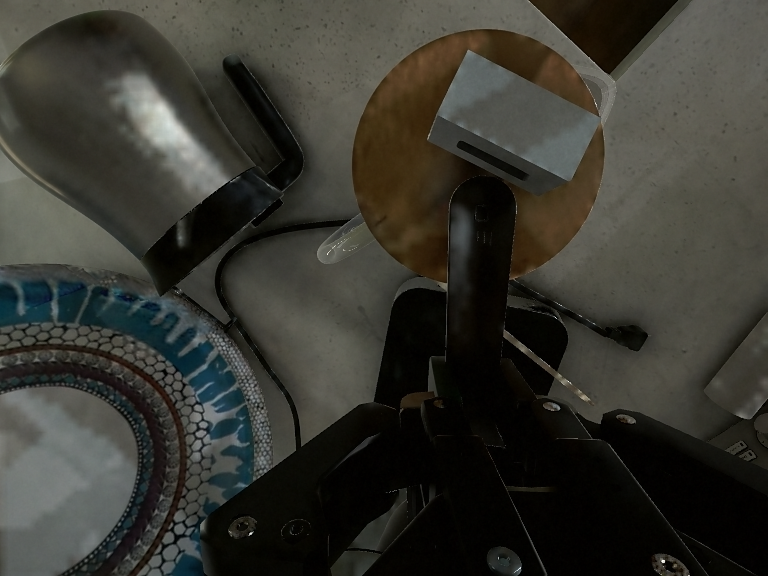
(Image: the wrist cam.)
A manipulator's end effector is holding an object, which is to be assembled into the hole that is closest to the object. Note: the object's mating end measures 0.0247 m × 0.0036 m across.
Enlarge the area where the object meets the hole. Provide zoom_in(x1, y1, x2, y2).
zoom_in(270, 120, 590, 440)
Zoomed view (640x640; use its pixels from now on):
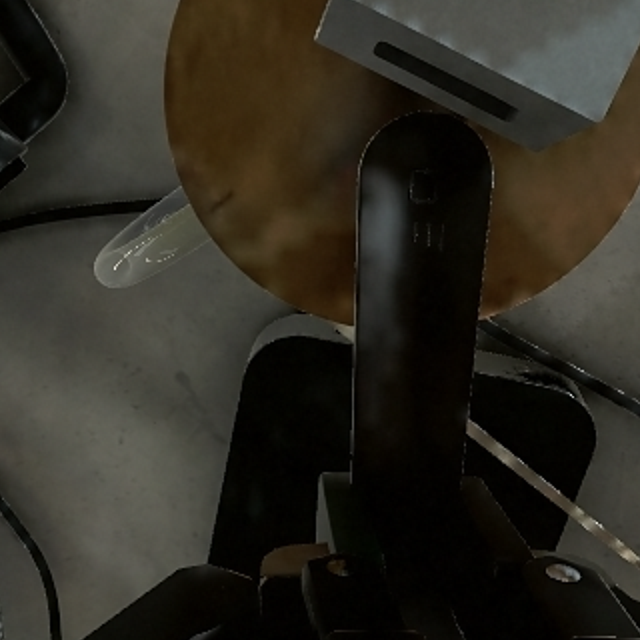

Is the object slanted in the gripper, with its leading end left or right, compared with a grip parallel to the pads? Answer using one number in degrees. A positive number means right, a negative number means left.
2

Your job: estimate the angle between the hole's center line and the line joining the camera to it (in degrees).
70

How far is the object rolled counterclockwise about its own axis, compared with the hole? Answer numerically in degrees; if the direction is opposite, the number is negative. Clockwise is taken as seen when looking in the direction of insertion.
1

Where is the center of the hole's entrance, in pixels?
(446, 82)

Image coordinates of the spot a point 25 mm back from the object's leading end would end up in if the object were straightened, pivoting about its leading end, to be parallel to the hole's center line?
(369, 235)

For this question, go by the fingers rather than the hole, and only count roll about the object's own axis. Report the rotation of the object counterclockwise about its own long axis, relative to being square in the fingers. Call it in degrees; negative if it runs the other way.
-1

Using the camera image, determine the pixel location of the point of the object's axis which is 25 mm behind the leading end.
(420, 249)

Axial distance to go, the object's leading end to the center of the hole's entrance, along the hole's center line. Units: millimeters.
6.9 mm

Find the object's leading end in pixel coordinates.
(429, 112)

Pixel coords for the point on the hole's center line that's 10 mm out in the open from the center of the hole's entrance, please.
(422, 131)

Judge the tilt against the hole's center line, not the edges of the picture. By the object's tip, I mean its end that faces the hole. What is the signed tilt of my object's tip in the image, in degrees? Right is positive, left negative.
-22°

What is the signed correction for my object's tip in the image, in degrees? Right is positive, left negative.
22°

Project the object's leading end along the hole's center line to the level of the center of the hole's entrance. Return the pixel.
(446, 78)

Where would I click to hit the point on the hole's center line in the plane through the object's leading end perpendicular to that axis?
(430, 115)

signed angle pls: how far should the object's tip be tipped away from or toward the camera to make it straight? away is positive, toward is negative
+5°

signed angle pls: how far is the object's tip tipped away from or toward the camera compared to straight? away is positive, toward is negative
-5°

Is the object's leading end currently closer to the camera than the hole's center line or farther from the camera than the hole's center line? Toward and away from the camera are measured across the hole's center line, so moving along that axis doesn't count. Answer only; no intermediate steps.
closer

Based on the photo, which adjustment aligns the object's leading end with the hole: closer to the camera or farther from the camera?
farther
